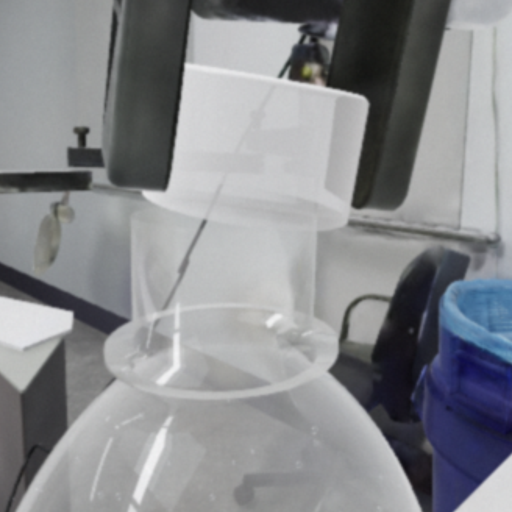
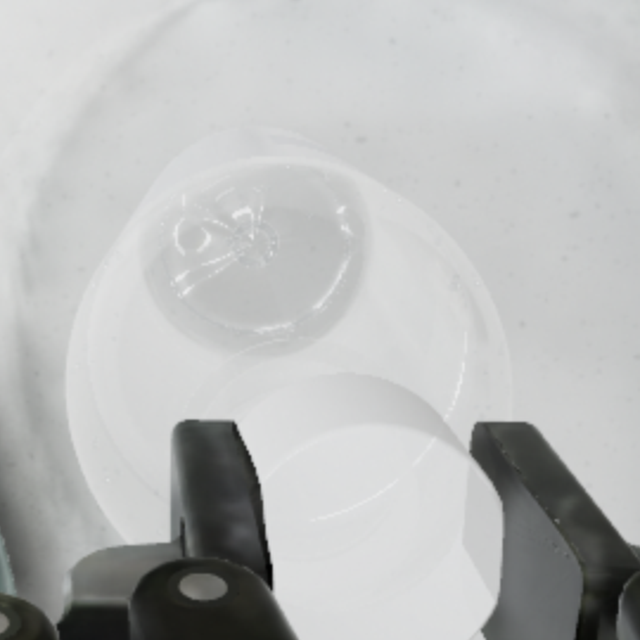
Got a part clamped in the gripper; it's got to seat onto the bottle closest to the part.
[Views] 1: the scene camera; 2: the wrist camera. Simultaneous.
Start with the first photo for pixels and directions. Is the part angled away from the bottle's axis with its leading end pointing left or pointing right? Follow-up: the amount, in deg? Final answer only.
Left, 7°
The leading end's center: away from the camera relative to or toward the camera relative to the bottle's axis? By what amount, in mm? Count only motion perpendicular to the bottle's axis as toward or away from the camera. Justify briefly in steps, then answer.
The first photo: leading end at (247, 203), bottle at (225, 333)
The second photo: leading end at (340, 494), bottle at (300, 466)
Let g be the gap along the axis, d the offset away from the first photo's camera, and s the offset to the right in the first photo
s ≈ 3.1 mm
In the first photo it looks 18.5 mm out along the axis: 0.94 g + 0.34 d - 0.01 s = 18.5
In the second photo it looks 4.0 mm out along the axis: 0.26 g - 0.86 d + 0.44 s = 4.0
Solving: g = 18.8 mm, d = 2.6 mm
So: Away, 2.6 mm
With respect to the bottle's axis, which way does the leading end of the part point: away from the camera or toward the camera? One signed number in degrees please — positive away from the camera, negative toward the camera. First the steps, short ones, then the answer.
If it were straight, the part would be seen about 83° from end-on
It's seen about 79° from end-on
Its back end leans 83 - 79 = 4° toward the camera, so its leading end points away from the camera
So: 4
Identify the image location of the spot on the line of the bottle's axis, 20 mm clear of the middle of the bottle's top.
(226, 196)
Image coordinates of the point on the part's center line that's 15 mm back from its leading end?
(263, 100)
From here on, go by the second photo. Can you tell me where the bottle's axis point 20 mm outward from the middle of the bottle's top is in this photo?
(309, 510)
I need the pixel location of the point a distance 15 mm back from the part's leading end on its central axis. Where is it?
(365, 547)
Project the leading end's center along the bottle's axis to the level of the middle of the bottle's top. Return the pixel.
(329, 454)
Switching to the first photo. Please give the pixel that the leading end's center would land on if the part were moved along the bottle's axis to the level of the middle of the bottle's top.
(246, 327)
